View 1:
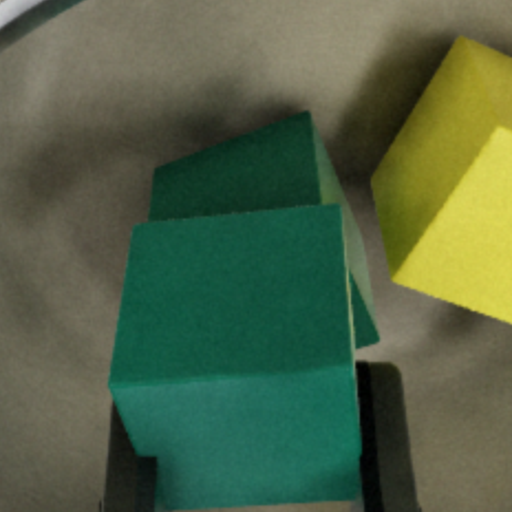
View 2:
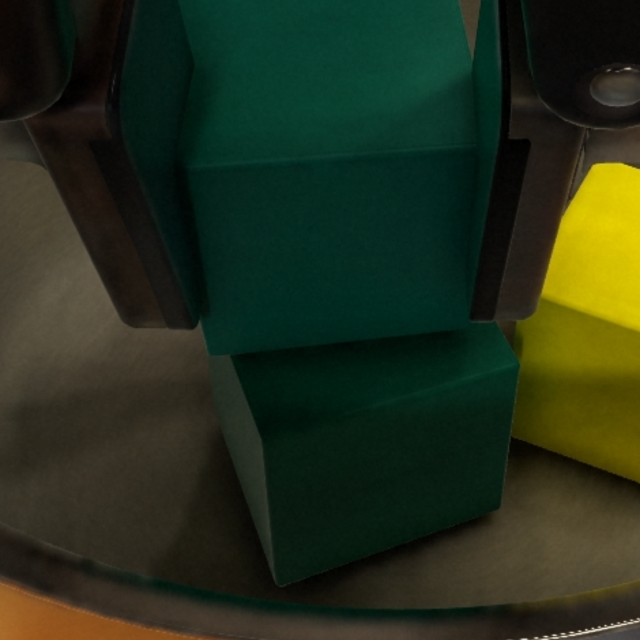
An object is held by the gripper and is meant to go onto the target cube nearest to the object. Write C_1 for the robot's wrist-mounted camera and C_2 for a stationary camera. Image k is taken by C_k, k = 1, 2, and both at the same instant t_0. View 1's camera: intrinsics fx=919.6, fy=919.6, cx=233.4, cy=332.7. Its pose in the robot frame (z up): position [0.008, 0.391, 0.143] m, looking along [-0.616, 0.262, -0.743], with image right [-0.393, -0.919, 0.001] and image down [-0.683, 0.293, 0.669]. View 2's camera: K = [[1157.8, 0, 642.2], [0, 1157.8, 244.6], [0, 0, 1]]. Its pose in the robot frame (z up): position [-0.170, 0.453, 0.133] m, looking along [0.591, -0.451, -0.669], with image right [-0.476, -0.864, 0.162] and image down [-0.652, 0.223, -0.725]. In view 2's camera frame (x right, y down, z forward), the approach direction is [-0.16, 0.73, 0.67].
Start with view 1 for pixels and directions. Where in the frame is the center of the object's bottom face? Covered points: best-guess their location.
[250, 285]

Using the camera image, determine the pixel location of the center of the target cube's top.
[264, 308]

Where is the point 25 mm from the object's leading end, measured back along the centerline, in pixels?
[246, 420]

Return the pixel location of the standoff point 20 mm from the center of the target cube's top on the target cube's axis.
[268, 399]

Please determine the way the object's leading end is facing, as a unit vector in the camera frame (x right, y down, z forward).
[0.03, -0.75, 0.67]

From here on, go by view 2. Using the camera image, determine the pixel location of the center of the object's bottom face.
[338, 243]

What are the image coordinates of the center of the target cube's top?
[355, 308]

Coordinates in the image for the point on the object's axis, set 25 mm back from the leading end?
[324, 84]

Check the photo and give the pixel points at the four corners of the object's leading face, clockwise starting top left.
[205, 164], [447, 147], [481, 329], [207, 360]

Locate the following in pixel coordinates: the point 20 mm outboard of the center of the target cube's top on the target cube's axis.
[354, 175]

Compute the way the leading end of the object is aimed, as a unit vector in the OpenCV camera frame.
[-0.14, 0.65, 0.75]

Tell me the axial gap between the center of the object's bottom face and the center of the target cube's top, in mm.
3.3 mm

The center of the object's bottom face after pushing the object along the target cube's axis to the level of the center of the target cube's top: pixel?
[339, 263]

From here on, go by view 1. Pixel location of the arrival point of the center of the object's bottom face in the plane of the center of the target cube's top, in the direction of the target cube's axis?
[249, 272]

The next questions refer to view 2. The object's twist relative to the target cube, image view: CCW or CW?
CW

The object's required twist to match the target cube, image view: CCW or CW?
CCW

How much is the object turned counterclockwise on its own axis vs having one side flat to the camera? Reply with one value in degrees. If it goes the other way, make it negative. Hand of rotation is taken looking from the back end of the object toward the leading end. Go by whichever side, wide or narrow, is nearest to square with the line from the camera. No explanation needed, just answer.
0.6

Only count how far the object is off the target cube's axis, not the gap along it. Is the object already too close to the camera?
No

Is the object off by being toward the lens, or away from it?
Away from the lens, 7.4 mm.

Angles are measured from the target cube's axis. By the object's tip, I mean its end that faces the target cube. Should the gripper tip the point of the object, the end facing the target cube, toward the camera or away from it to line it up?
Toward the camera

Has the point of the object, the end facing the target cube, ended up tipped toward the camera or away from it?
Away from it

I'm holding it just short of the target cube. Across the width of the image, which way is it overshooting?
To the left.

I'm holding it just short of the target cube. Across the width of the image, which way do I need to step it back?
To the right.

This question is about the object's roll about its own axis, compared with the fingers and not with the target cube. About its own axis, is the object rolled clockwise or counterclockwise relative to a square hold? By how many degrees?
counterclockwise, 7.3 degrees

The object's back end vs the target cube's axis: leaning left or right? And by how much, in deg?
left, 2.4 degrees

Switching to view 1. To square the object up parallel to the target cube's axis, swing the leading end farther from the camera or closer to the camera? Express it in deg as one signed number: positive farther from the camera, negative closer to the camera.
6.1

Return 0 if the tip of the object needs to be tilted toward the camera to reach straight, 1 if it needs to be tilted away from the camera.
1
